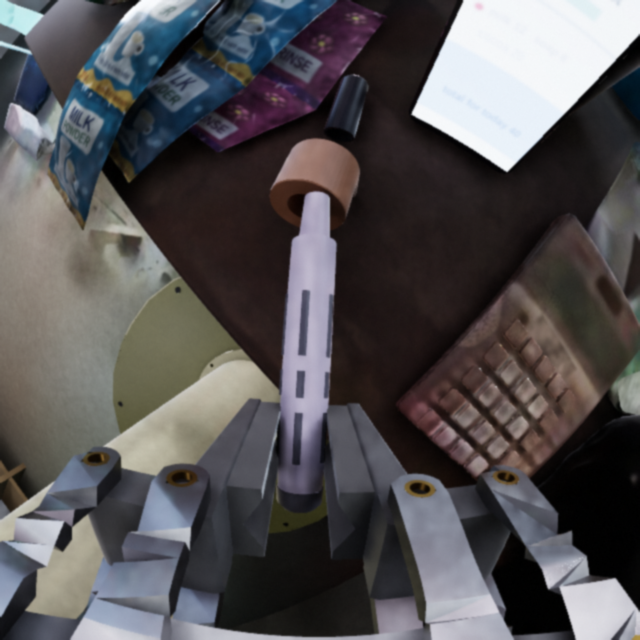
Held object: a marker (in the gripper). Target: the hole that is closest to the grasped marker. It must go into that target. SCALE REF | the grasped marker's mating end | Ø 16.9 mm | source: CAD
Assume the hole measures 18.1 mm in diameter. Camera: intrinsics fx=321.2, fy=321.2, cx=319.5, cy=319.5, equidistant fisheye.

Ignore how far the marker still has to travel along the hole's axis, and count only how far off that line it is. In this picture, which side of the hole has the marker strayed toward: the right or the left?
It has strayed toward the right.

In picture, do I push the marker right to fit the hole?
No

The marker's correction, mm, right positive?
-2.6 mm

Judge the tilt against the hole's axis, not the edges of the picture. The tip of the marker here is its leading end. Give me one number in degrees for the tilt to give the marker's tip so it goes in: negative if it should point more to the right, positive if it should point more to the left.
-15°

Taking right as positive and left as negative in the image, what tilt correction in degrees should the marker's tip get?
15°

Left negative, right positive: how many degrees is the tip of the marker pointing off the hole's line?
-15°

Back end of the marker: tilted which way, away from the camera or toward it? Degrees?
Away from the camera, 6°

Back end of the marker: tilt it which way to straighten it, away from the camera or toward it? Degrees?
Toward the camera, 6°

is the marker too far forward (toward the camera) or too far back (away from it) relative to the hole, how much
too far forward, 11.7 mm

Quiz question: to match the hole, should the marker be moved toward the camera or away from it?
Away from it
